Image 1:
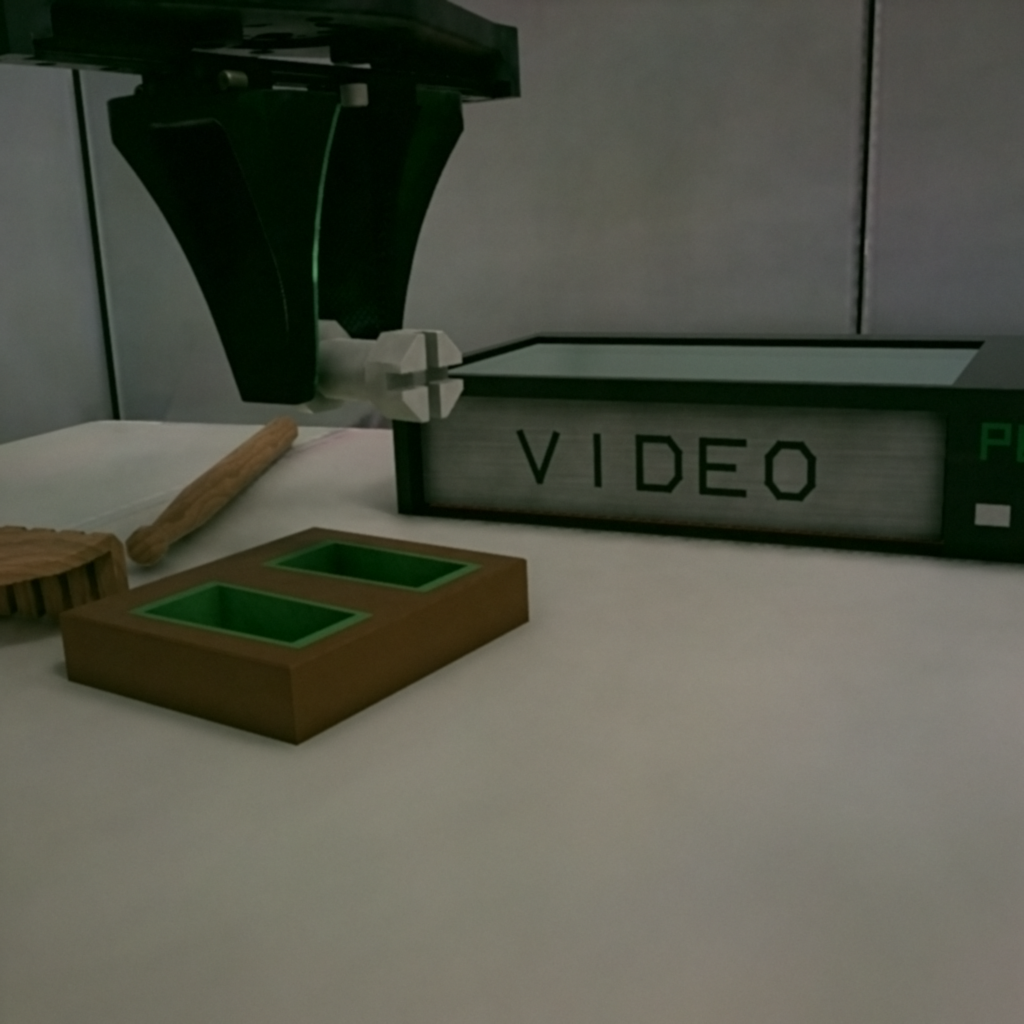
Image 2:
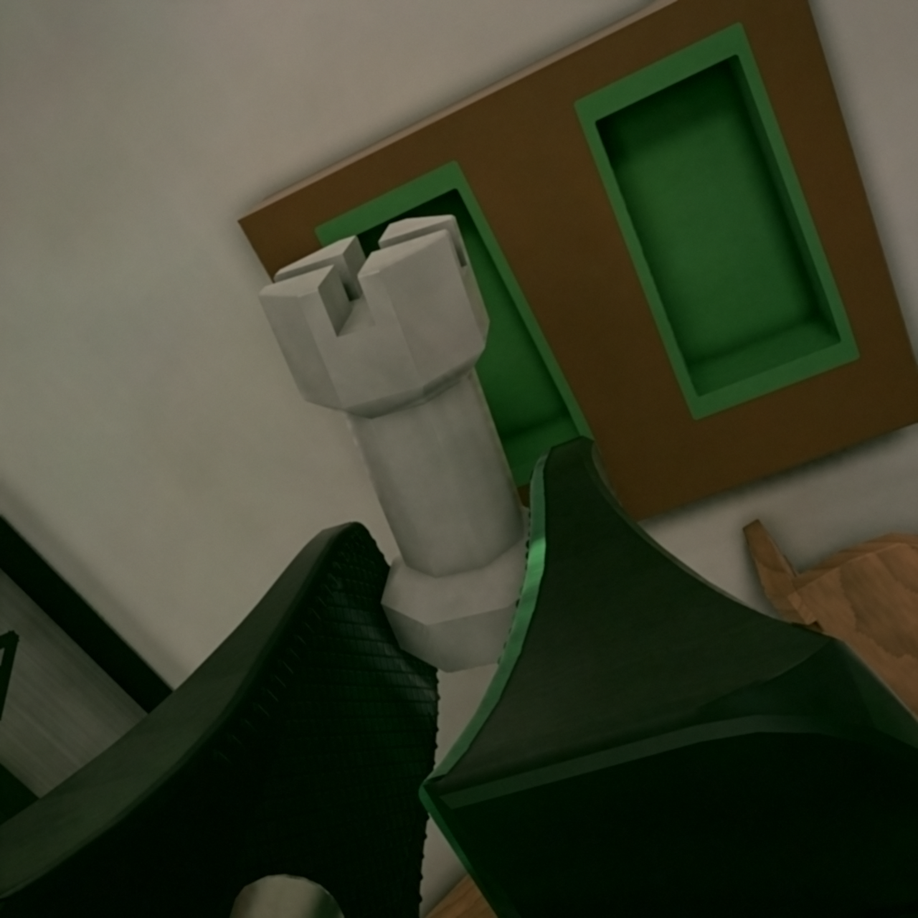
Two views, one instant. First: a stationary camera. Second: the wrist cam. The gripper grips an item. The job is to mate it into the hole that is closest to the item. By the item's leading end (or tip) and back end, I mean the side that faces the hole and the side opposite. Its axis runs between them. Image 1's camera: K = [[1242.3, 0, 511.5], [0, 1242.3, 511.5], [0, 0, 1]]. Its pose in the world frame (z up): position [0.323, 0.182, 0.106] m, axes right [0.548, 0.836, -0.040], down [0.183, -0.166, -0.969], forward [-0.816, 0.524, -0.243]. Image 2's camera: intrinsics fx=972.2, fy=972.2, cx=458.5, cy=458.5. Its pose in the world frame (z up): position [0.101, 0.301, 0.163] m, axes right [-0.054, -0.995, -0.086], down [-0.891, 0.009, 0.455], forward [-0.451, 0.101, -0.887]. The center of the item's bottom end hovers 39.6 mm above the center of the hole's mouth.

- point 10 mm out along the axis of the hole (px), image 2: (454, 371)
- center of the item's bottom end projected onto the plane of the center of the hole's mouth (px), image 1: (380, 572)
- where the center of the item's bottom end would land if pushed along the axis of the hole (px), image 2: (466, 302)
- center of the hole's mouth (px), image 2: (460, 348)
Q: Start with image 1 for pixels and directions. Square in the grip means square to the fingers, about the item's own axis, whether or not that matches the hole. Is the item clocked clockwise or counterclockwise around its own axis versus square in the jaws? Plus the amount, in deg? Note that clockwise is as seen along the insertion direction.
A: clockwise, 7°
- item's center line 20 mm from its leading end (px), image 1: (364, 333)
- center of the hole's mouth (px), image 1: (371, 564)
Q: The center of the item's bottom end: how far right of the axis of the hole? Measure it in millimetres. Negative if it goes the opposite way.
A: +2.1
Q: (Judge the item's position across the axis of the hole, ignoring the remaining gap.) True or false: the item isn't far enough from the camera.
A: True
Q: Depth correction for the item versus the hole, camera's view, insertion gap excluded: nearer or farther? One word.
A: farther
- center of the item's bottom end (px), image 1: (369, 416)
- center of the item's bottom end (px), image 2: (440, 405)
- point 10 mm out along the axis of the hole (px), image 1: (369, 526)
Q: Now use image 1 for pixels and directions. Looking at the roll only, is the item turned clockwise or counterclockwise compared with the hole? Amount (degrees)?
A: clockwise, 7°
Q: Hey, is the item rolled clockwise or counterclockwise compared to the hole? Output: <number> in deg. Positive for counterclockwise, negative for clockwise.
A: -7
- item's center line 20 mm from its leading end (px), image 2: (420, 484)
